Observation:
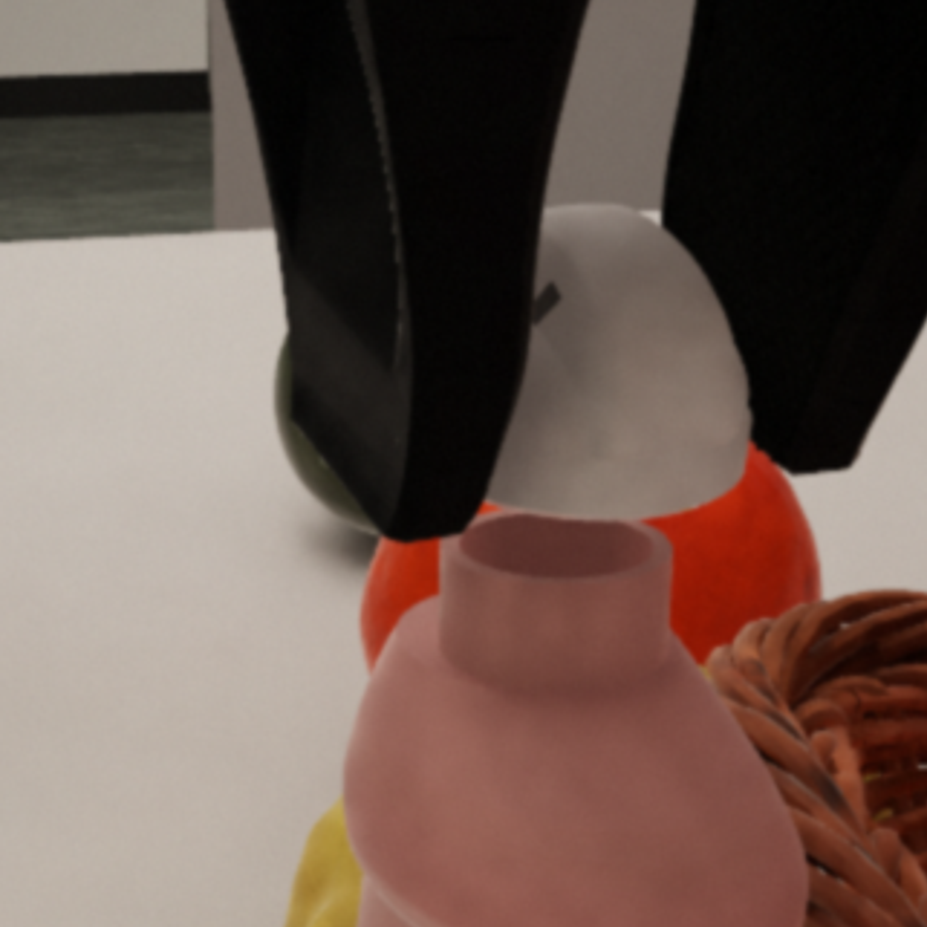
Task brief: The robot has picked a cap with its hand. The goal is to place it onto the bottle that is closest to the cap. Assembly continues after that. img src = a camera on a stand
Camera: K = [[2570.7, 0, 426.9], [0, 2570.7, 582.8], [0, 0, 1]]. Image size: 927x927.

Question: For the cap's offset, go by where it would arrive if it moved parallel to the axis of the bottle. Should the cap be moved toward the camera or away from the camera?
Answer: away from the camera
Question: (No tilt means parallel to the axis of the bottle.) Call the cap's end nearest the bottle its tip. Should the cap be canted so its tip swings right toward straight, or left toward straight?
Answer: Right
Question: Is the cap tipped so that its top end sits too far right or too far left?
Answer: right
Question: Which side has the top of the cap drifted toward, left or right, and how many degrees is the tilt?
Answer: Right, 5°
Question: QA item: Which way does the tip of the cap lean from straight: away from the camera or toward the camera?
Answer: The tip leans 5° away from the camera.
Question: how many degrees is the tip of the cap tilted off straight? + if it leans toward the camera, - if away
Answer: -5°
